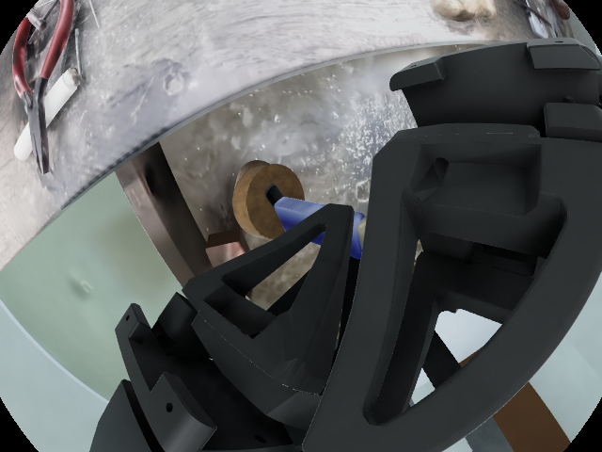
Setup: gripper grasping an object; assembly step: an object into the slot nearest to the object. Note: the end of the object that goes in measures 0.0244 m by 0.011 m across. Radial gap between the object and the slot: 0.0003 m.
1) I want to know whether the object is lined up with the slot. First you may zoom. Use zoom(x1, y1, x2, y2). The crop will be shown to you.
zoom(190, 130, 410, 350)
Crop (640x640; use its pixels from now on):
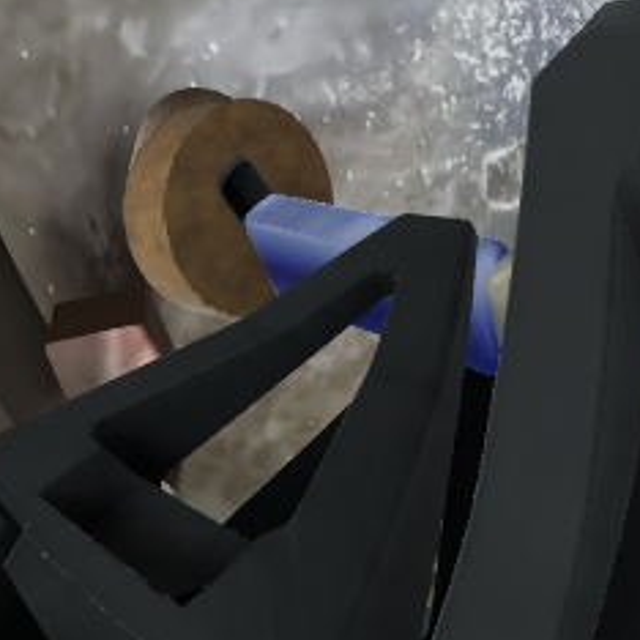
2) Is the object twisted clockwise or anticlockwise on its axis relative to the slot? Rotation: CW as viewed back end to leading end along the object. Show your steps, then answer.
Across its leading end, its midline runs from (257, 260) to (288, 233)
Matched to the slot, that would run from (258, 262) to (287, 231)
So it's rolled about 8° clockwise
Answer: clockwise
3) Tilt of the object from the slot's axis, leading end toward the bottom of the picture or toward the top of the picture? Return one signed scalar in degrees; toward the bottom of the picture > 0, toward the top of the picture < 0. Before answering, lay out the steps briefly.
Leading end at (273, 246)
50 mm back along its center line: (458, 302)
If it were straight, that would be at (465, 257)
The difference has a component of 44.9 px toward the bottom of the picture
At about 5.81 px/mm, that's 44.9 / 5.81 = 7.7 mm
Its back end leans asin(7.7 / 50) = 9° that way, so its leading end points toward the top of the picture
Answer: -9
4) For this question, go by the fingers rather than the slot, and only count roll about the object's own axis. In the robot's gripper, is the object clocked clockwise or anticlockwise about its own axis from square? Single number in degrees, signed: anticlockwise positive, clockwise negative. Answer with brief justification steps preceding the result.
Across its leading end, its midline runs from (257, 260) to (288, 233)
Square in the fingers, that would run from (258, 263) to (287, 230)
So it's rolled about 10° clockwise
Answer: -10
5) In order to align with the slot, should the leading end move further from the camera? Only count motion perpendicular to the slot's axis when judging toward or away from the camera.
yes
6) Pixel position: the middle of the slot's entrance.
(257, 208)
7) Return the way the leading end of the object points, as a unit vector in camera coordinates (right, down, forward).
[-0.68, -0.22, 0.69]
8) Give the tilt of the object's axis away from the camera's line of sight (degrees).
41 degrees
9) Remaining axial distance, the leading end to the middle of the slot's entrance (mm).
20.2 mm
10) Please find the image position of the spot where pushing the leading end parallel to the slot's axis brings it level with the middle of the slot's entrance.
(218, 244)
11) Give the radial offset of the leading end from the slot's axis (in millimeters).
15.0 mm
